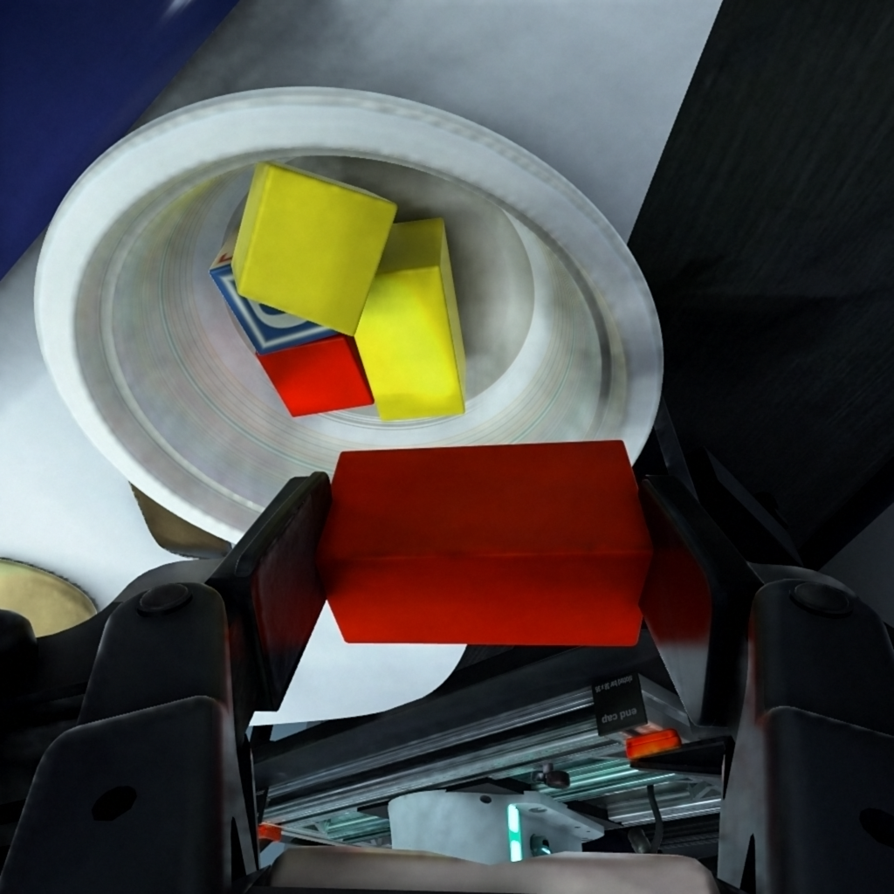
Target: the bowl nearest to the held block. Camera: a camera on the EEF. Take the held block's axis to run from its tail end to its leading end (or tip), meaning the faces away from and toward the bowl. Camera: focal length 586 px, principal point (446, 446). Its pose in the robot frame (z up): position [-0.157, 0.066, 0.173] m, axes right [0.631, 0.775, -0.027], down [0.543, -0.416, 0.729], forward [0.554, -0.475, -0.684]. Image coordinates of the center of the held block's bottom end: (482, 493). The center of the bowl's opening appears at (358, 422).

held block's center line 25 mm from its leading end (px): (482, 587)
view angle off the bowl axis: 45°
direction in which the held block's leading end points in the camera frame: [0.05, -0.64, 0.76]
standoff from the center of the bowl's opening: 31.2 mm
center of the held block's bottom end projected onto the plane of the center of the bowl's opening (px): (480, 397)
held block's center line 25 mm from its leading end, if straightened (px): (484, 596)
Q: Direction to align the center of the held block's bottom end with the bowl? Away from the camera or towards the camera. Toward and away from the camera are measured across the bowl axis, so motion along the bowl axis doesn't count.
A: away
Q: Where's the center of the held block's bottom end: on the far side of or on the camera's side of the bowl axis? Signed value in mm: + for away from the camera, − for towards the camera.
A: -13.1
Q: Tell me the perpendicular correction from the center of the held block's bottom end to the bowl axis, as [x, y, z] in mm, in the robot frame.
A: [-12.8, -31.4, 0.0]
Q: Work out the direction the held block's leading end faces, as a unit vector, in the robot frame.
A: [0.10, -0.06, -0.99]
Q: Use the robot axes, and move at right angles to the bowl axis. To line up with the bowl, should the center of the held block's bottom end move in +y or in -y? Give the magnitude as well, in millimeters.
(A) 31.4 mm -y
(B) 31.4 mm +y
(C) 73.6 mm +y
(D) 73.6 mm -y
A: A
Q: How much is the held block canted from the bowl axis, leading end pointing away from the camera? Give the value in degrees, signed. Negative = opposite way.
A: 7
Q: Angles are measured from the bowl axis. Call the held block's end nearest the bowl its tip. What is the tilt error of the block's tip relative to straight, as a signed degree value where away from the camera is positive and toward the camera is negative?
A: +7°
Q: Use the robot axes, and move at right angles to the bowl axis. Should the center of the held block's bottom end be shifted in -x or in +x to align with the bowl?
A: -x
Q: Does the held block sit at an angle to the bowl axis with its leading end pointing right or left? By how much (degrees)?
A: right, 2°
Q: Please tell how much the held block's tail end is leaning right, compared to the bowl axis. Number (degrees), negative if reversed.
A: -2
